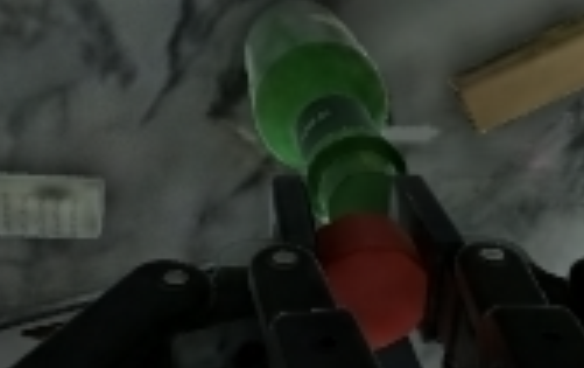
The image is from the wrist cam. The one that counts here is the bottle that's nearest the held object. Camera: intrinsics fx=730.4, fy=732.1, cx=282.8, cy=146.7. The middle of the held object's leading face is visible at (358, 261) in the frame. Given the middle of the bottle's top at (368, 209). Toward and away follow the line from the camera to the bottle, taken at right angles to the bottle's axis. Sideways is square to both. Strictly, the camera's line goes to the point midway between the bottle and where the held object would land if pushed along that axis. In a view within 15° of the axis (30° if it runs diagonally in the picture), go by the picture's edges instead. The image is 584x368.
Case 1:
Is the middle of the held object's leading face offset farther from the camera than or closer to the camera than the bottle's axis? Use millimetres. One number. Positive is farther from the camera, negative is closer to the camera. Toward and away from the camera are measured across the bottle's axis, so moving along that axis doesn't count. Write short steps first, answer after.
Leading end at (358, 261), bottle at (368, 209)
Gap along the axis ≈ 28.5 mm
Pushed straight on, it lands at (337, 203)
Its miss has a component of 16.8 px closer to the camera
Scale that way ≈ 3.63 px/mm
Offset = 16.8 / 3.63 = 4.6 mm
Answer: -4.6
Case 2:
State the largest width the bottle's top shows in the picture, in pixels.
82 px
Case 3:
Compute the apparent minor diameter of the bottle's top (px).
73 px
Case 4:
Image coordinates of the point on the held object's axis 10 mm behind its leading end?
(367, 287)
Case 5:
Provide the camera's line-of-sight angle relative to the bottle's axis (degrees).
28 degrees
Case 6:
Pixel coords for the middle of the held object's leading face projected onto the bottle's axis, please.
(393, 268)
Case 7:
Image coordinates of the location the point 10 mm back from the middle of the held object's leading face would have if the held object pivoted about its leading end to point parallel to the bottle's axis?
(367, 287)
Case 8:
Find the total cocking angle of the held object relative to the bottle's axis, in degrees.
1 degree
